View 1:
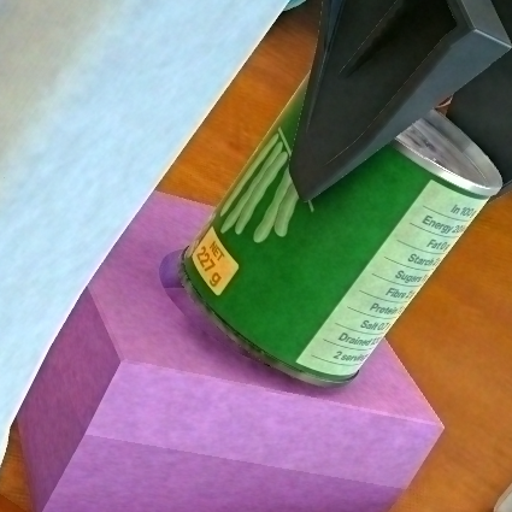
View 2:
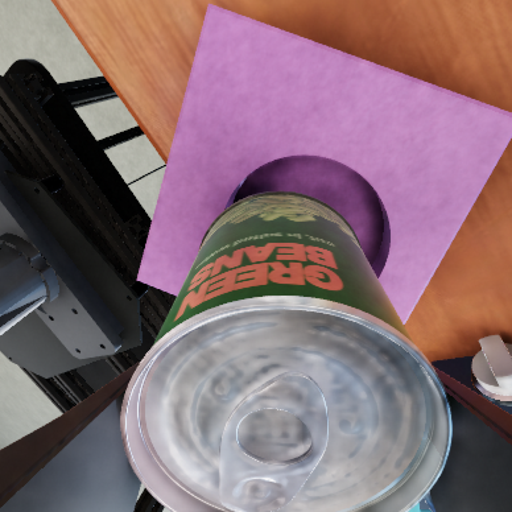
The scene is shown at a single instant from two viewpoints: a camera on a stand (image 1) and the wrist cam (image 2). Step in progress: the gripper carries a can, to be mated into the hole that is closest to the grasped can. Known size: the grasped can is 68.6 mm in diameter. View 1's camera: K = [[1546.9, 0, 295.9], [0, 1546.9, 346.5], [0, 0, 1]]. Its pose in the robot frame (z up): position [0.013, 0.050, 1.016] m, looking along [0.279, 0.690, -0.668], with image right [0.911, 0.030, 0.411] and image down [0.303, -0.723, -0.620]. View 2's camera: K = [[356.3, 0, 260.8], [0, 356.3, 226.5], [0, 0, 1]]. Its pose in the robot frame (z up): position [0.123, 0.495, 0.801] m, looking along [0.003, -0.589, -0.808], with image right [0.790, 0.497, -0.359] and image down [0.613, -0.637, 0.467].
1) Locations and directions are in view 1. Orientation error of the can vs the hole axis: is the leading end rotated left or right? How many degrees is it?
left, 7°
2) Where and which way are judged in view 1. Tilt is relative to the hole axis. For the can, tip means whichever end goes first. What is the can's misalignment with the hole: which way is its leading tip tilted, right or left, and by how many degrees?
Left, 7 degrees
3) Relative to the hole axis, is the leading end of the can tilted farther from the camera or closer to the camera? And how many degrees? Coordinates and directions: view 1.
closer, 3°
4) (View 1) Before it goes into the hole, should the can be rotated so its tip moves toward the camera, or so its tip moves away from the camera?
It should be rotated so its tip moves away from the camera.
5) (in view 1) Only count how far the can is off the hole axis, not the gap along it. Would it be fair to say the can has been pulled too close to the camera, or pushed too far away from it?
pulled
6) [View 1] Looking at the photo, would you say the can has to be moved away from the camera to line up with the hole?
Yes
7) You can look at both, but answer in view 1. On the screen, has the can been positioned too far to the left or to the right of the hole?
It has been positioned too far to the right.
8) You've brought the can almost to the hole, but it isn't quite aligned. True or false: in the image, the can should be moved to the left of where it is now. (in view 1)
True
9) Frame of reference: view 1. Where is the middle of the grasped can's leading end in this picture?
(267, 317)
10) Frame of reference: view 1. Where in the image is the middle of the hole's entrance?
(257, 310)
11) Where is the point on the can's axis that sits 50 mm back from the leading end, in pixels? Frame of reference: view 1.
(356, 194)
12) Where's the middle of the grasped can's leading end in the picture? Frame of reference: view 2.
(279, 270)
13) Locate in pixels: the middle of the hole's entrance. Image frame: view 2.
(302, 240)
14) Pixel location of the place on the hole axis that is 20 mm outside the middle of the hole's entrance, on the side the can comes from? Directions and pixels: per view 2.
(299, 258)
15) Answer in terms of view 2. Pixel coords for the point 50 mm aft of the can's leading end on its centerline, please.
(281, 350)
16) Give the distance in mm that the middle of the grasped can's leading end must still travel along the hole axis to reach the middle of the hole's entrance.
5.8 mm
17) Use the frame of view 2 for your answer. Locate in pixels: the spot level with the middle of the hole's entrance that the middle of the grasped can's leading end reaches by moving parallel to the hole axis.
(280, 265)
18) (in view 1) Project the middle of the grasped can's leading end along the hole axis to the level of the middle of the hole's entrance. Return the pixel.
(259, 331)
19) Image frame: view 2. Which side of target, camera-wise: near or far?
Far.
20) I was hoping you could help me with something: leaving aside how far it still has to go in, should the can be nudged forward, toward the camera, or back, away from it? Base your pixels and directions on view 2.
forward
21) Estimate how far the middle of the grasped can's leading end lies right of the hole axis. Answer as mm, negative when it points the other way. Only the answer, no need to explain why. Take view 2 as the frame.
-6.8
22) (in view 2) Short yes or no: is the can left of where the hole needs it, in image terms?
Yes
